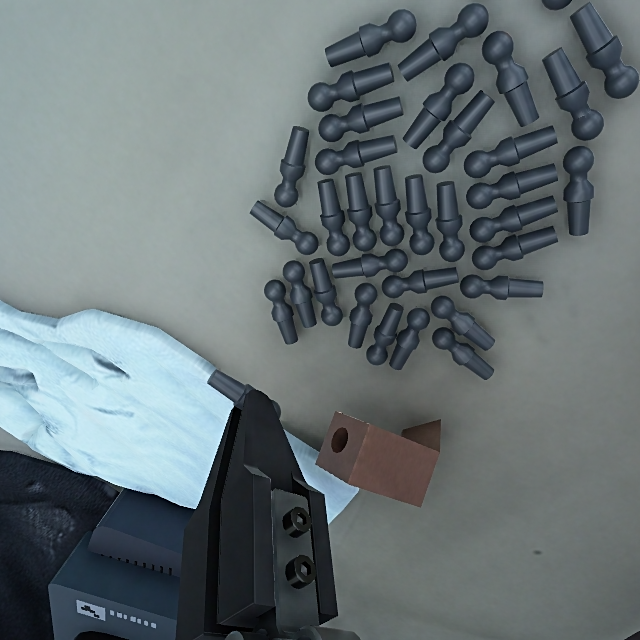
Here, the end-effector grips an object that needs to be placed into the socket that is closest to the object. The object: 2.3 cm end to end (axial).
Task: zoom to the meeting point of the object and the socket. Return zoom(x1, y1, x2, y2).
zoom(180, 330, 430, 580)
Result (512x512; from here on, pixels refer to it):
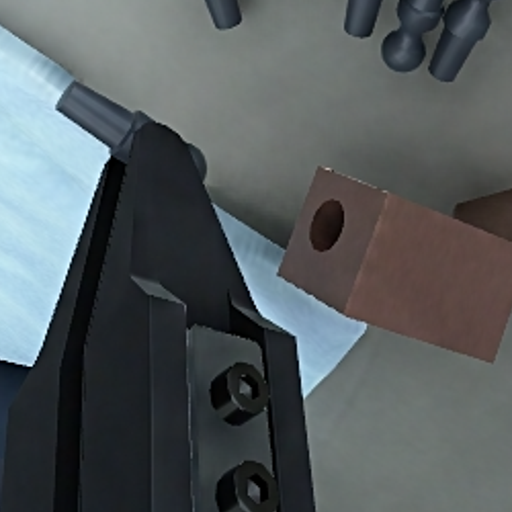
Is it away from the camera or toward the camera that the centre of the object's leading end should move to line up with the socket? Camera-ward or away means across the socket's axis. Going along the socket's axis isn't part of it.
Away
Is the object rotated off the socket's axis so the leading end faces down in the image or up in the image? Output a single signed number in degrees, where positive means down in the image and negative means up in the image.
11
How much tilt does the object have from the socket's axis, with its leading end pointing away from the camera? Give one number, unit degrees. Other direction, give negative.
-10
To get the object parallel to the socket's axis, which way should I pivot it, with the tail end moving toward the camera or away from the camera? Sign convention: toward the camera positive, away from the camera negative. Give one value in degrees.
10
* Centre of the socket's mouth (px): [326, 225]
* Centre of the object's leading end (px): [202, 181]
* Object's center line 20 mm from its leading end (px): [83, 106]
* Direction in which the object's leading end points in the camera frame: [0.78, 0.56, 0.29]
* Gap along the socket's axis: 24.5 mm
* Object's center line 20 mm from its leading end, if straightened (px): [77, 135]
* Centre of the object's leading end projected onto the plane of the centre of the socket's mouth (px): [334, 230]
